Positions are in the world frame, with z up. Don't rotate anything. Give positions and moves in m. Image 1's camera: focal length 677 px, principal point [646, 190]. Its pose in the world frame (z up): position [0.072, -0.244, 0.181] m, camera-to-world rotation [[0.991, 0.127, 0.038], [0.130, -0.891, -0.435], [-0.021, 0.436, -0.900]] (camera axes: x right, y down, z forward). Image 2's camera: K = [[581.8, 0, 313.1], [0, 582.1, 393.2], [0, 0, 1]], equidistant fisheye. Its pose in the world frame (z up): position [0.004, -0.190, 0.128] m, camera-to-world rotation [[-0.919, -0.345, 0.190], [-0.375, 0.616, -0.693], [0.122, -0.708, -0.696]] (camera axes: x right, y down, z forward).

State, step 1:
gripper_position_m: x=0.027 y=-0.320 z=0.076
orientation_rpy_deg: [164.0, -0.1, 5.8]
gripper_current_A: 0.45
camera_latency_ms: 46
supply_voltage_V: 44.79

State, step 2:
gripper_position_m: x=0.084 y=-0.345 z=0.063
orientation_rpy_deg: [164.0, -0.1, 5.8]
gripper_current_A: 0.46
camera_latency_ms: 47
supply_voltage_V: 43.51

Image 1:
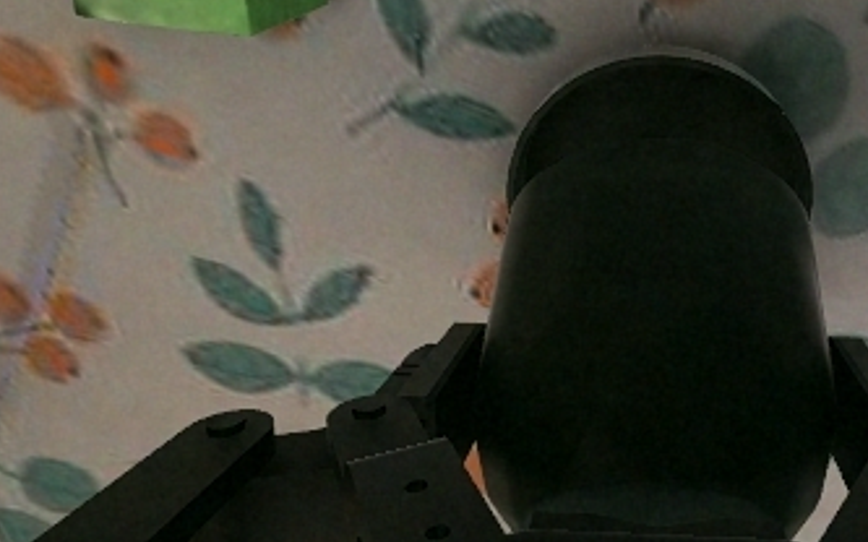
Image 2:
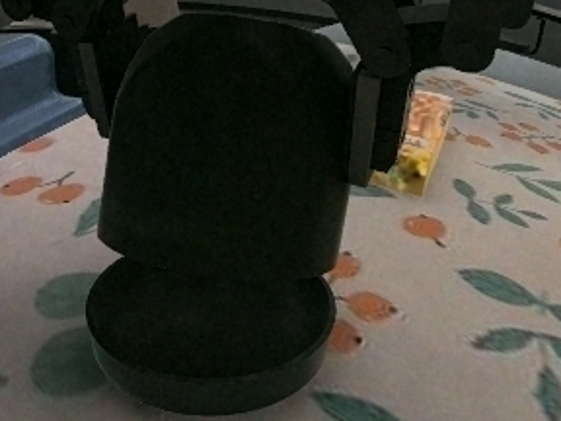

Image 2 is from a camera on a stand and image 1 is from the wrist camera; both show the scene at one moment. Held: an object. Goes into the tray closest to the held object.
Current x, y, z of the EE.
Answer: x=0.084 y=-0.345 z=0.063

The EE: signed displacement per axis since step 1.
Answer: x=0.057 y=-0.025 z=-0.013

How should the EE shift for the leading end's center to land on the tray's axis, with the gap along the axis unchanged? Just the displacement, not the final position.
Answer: x=0.000 y=0.004 z=0.000

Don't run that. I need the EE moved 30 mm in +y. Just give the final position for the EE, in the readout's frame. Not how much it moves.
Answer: x=0.084 y=-0.315 z=0.063
